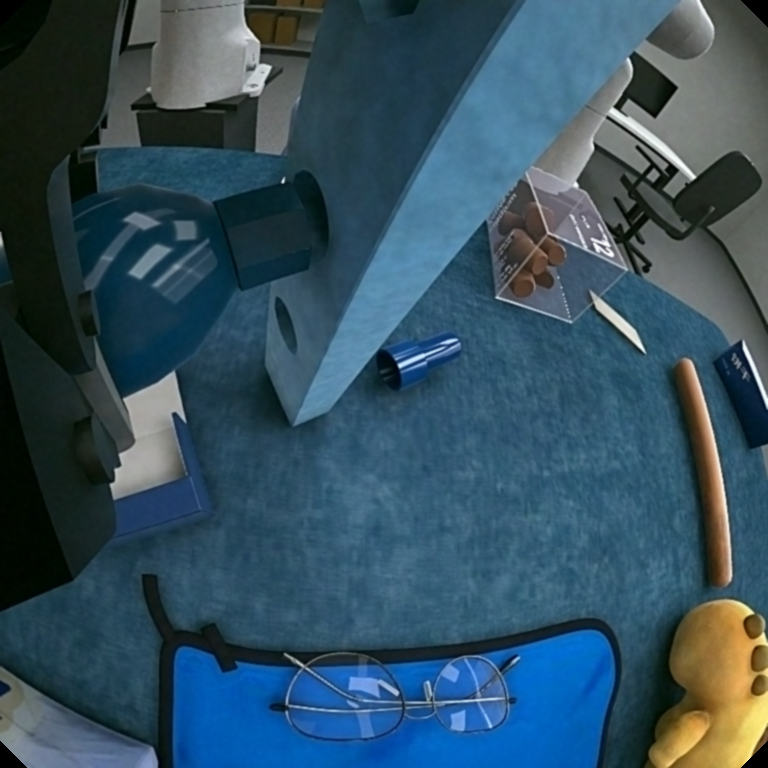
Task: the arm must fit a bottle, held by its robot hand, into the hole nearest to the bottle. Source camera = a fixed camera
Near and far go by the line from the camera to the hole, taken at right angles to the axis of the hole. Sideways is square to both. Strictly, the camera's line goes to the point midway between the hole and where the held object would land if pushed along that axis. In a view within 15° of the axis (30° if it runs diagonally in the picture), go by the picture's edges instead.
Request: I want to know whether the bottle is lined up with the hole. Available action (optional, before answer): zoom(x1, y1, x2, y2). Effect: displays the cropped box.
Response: zoom(120, 90, 450, 420)
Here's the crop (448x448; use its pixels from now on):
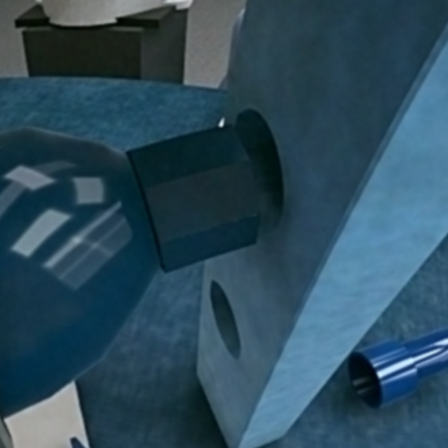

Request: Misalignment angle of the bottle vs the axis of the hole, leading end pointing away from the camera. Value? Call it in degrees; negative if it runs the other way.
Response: -3

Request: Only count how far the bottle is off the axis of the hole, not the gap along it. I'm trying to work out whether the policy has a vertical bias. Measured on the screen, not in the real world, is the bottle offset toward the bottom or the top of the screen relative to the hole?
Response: Bottom

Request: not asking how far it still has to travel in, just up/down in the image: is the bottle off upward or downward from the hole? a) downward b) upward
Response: a

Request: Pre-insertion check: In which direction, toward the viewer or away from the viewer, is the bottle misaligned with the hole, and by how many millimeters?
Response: Toward the viewer, 1.7 mm

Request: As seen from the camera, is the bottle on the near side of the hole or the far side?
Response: near

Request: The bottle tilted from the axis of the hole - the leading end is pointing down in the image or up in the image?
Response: up

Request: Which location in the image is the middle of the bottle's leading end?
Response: [237, 182]

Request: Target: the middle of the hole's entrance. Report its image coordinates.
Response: [254, 172]

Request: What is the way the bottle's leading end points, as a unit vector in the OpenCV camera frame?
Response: [0.86, -0.38, 0.34]

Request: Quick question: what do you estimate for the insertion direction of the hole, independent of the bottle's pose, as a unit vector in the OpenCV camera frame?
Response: [0.84, -0.35, 0.41]

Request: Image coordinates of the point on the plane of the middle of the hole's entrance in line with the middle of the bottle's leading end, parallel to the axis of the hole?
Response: [259, 178]

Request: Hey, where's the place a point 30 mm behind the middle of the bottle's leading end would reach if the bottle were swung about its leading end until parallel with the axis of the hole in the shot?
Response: [57, 233]
